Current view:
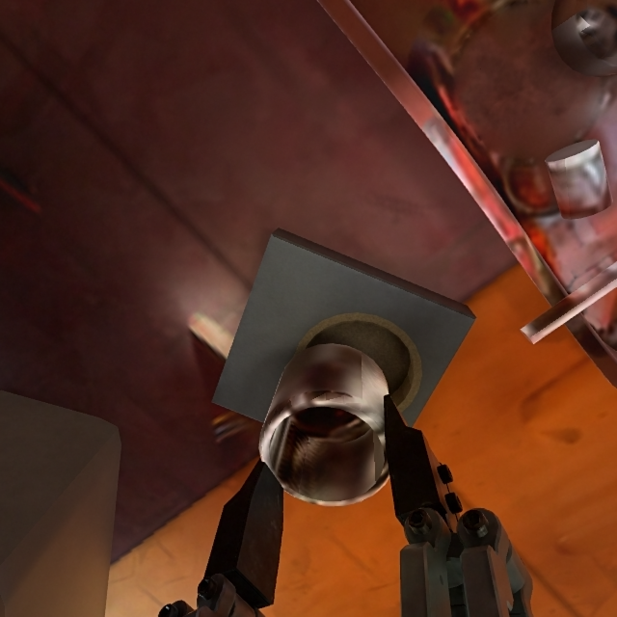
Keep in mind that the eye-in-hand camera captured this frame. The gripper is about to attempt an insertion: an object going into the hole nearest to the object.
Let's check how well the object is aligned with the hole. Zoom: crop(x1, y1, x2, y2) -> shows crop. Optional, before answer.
crop(200, 280, 460, 540)
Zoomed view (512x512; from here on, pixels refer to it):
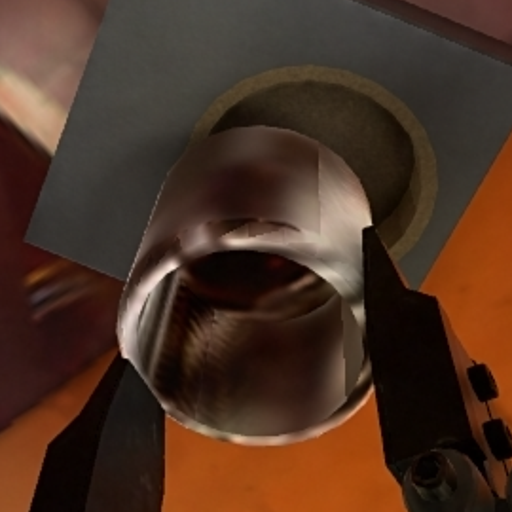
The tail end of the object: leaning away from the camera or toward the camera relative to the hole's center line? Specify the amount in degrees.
Away, 0.1 deg
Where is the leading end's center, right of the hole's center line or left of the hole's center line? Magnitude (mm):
Left, 10.5 mm
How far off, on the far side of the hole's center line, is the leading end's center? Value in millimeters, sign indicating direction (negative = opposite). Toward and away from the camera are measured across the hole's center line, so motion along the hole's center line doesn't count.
10.4
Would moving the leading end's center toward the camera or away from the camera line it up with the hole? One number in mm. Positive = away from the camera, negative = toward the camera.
-10.4
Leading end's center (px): (262, 223)
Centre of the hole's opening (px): (307, 183)
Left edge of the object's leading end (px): (156, 214)
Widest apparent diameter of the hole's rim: 225 px
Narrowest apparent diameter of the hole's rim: 197 px
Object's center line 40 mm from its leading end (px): (249, 328)
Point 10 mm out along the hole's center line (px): (307, 204)
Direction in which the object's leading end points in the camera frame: [0.12, -0.33, 0.93]
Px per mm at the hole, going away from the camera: 3.6
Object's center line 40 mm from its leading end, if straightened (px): (251, 327)
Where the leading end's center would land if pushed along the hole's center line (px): (263, 217)
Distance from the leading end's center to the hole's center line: 14.8 mm
